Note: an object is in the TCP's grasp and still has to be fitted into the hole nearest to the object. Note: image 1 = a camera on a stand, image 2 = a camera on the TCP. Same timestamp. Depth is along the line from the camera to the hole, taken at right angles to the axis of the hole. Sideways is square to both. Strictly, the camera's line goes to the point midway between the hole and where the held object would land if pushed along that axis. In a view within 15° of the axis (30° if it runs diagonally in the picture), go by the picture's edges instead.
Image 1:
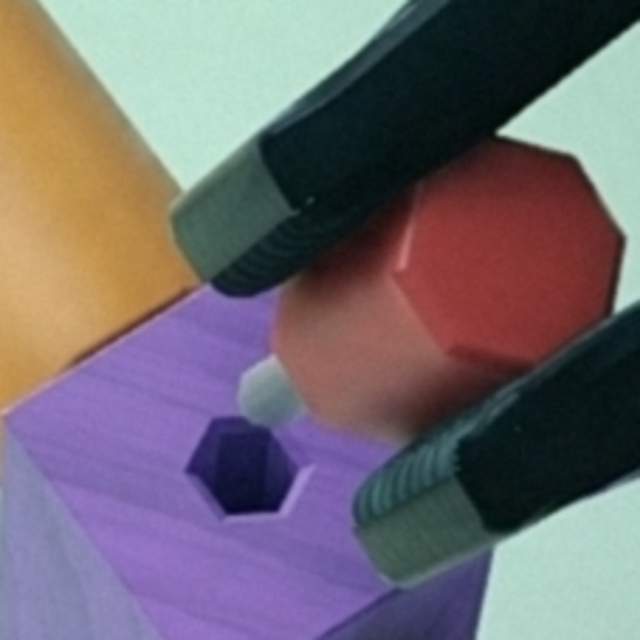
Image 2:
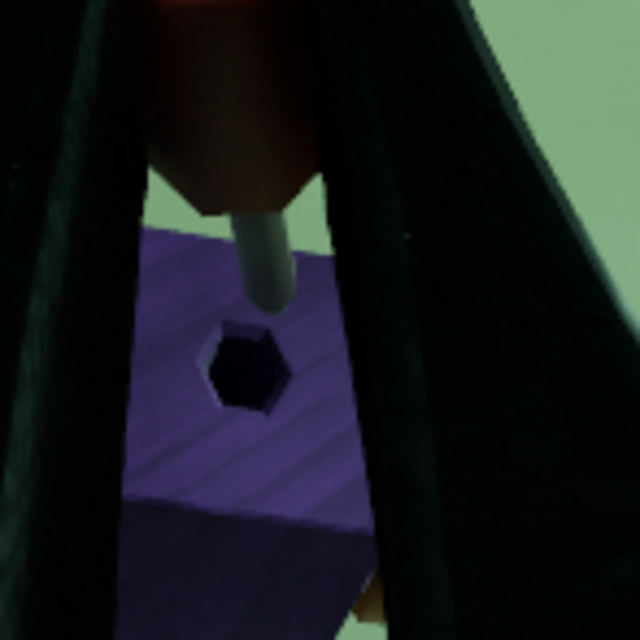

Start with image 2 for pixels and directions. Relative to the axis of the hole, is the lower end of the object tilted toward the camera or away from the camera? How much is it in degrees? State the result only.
away, 11.9 degrees
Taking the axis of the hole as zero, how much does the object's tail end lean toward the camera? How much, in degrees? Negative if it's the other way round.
11.9
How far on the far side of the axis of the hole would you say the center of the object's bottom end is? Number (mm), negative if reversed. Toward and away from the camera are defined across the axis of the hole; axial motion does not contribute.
0
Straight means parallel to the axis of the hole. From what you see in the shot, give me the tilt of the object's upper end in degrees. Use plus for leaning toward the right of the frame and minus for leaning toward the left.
-16.0°
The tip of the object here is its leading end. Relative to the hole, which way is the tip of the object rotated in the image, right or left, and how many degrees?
Right, 16.0 degrees
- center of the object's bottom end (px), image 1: [255, 404]
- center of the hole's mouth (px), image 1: [249, 468]
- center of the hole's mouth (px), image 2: [243, 366]
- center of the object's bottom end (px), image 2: [273, 303]
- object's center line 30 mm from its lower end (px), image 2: [233, 82]
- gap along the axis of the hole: 9 mm
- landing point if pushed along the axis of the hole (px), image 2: [245, 368]
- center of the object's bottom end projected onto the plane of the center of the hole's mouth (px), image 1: [248, 466]
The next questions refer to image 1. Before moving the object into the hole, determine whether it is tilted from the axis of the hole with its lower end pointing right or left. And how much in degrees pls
left, 15.8 degrees
